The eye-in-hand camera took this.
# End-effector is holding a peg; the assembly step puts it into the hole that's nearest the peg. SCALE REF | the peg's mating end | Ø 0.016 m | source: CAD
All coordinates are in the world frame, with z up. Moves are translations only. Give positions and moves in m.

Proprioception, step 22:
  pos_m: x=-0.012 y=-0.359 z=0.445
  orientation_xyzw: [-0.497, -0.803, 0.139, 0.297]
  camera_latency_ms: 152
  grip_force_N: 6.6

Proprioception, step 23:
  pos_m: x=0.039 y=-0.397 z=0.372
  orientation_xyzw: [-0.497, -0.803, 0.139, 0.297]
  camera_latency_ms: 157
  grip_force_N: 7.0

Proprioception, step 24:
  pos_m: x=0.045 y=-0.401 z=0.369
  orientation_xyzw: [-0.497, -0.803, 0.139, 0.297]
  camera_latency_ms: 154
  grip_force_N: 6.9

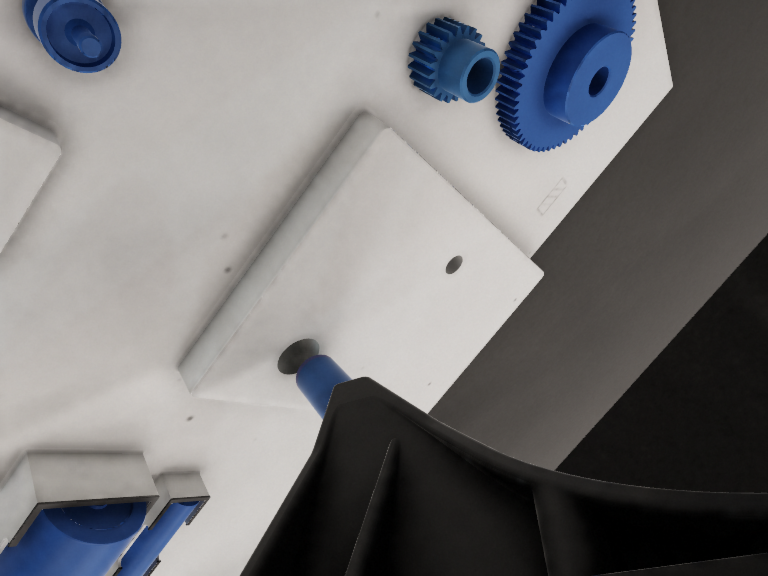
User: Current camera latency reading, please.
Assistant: 154 ms
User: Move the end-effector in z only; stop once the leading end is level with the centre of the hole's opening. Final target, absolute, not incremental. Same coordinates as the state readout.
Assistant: x=0.045 y=-0.401 z=0.362
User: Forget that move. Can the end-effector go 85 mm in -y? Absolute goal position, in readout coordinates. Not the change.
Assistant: x=0.045 y=-0.486 z=0.369
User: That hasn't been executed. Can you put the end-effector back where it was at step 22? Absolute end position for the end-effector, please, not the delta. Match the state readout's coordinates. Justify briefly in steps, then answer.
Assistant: Now at x=0.045 y=-0.401 z=0.369
Move by x=-0.057 y=0.042 z=0.076
x: 0.045 - 0.057 = -0.012
y: -0.401 + 0.042 = -0.359
z: 0.369 + 0.076 = 0.445
So: x=-0.012 y=-0.359 z=0.445
